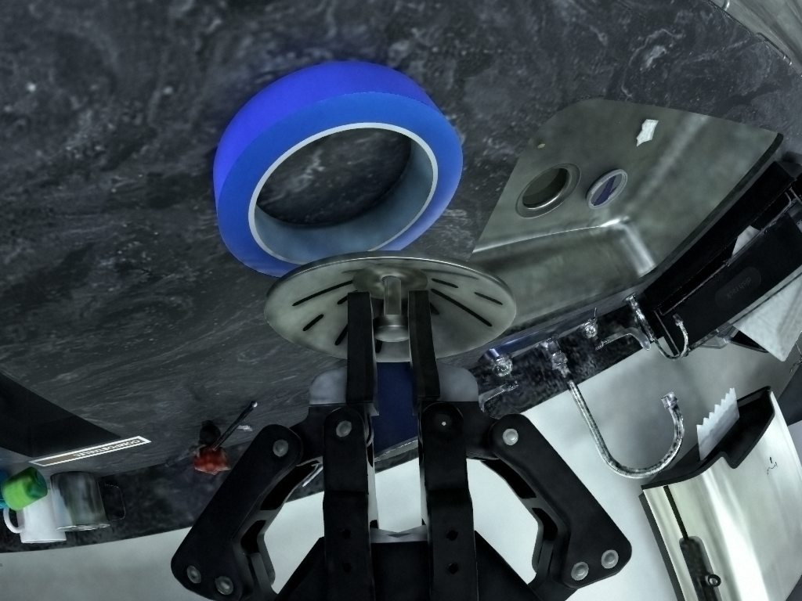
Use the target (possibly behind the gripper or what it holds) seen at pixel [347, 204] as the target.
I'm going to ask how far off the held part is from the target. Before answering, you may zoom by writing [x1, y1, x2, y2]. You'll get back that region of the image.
[160, 0, 550, 390]
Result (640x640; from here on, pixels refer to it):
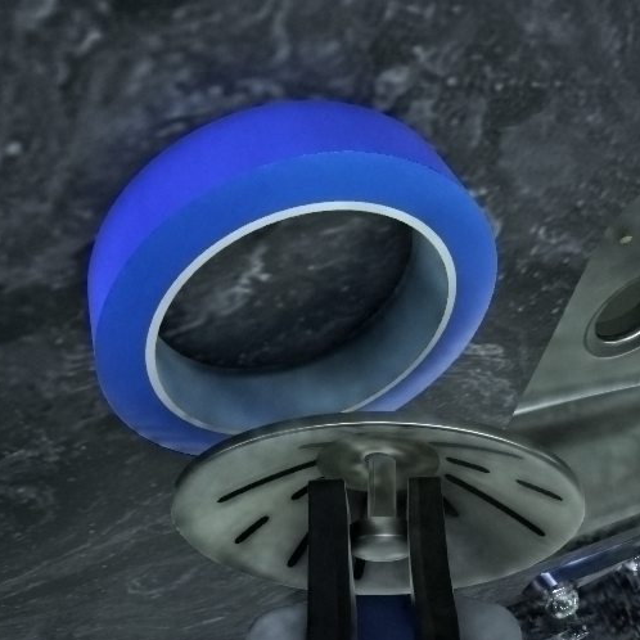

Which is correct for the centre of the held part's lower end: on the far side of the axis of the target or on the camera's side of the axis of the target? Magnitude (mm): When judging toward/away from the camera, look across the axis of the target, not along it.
0.8 mm to the far side

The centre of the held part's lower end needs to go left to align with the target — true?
yes

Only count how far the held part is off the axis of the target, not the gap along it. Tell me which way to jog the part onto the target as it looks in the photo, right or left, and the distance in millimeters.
Left, 3.5 millimeters

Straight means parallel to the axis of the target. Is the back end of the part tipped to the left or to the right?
left

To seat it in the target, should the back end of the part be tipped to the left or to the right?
right
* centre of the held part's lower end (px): x=377, y=457
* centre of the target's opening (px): x=308, y=335
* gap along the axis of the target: 38.7 mm
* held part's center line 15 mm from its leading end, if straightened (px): x=403, y=515
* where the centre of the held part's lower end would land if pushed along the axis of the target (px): x=321, y=332
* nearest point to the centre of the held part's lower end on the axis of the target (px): x=361, y=462
